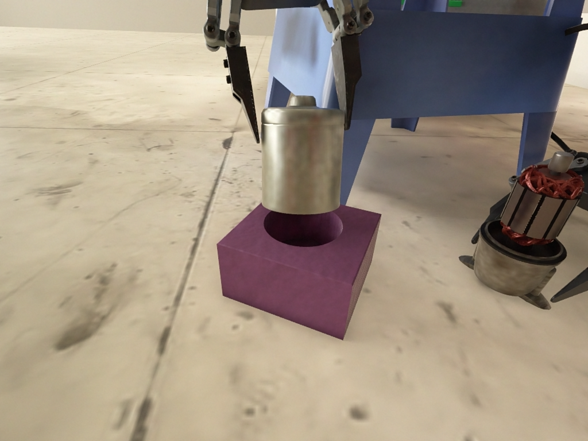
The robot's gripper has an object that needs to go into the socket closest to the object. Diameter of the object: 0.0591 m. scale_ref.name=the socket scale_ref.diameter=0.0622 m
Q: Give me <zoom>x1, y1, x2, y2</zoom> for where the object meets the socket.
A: <zoom>170, 50, 410, 290</zoom>
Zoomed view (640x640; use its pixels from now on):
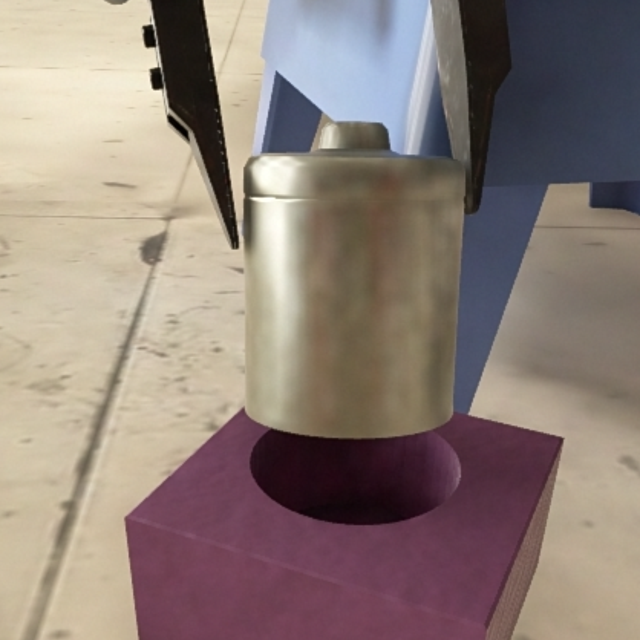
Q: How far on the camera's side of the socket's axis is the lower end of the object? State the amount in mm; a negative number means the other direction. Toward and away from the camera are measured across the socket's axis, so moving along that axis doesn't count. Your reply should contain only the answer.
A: 0
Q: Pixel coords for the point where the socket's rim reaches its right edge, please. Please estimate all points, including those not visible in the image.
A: (460, 467)
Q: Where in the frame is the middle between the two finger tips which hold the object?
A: (357, 238)
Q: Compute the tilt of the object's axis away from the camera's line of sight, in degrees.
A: 75.2
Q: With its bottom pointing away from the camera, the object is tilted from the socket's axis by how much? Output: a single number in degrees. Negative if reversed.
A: -14.9
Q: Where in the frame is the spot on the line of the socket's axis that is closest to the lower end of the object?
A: (358, 409)
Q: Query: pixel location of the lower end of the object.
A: (348, 408)
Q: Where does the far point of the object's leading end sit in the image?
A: (351, 385)
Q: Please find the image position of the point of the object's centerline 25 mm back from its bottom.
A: (350, 321)
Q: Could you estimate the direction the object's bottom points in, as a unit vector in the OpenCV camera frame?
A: [-0.02, 0.95, 0.31]
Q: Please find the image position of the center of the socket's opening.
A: (355, 461)
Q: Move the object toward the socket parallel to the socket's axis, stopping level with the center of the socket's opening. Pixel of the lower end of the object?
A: (345, 460)
